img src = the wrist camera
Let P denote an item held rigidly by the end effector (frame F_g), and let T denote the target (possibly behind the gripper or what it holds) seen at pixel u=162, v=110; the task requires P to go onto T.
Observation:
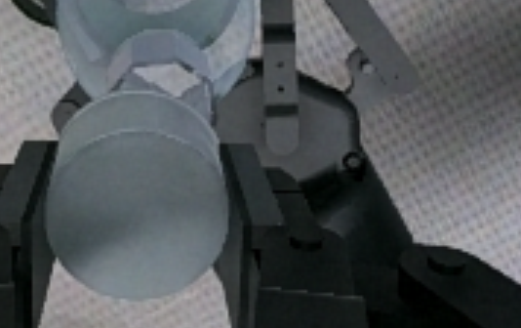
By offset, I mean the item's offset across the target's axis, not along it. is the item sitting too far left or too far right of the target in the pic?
too far left
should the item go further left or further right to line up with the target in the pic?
further right
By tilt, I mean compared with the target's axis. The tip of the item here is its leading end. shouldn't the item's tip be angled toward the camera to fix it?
yes
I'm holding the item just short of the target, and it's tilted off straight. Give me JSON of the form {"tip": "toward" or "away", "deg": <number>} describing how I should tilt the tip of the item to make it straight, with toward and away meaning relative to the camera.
{"tip": "toward", "deg": 7.4}
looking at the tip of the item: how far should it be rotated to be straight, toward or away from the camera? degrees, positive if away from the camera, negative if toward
-7.4°
